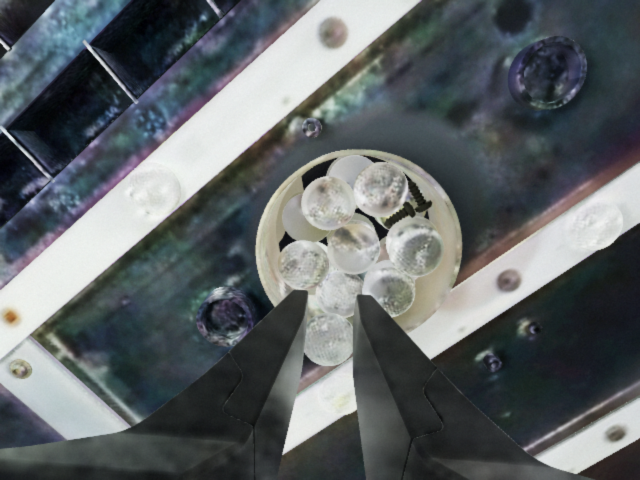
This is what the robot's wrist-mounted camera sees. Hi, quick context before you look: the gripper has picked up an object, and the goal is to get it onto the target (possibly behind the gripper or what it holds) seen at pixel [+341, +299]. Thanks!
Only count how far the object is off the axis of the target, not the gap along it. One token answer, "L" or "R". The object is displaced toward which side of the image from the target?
L
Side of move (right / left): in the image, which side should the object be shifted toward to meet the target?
Right
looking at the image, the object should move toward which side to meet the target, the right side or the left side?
the right side
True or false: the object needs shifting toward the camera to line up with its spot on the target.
True
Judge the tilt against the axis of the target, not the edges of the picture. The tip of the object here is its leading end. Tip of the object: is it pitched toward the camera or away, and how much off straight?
Away, 7°
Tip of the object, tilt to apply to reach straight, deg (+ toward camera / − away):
7°
